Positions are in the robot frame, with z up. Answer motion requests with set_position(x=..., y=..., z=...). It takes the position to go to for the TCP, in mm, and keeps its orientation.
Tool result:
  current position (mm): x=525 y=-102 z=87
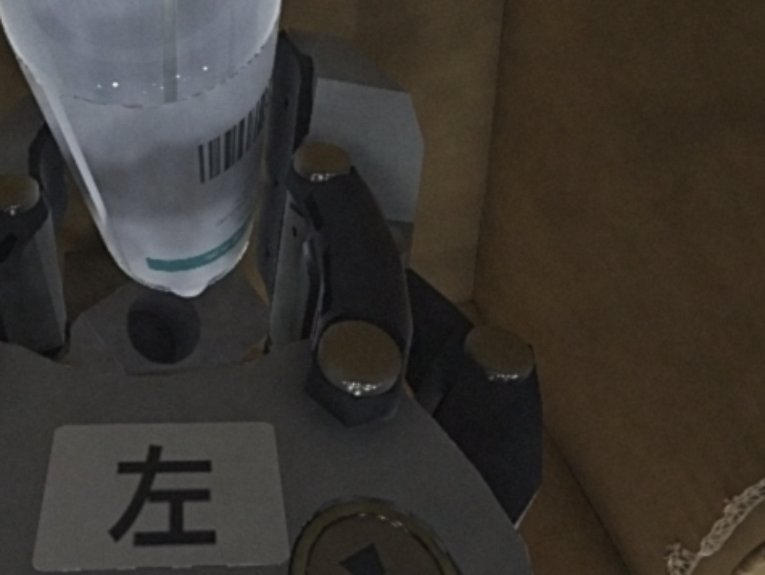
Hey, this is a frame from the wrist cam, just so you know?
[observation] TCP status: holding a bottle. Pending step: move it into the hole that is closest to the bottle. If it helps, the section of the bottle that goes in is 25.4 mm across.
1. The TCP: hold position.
set_position(x=525, y=-102, z=87)
